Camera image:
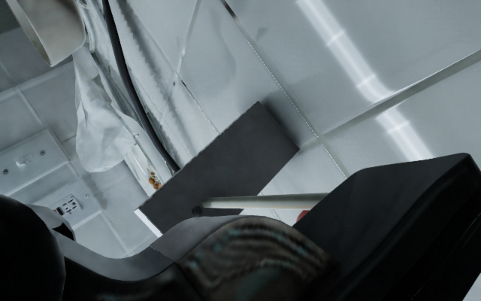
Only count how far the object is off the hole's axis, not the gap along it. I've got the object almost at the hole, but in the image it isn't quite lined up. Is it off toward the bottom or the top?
top
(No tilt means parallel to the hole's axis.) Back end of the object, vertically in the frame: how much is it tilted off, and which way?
3°, down
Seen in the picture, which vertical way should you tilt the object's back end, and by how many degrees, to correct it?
Up, 3°
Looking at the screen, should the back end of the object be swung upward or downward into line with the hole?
upward
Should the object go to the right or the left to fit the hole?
It should go to the left.
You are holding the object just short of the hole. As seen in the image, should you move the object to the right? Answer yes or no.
No
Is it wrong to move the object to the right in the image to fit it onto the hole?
Yes
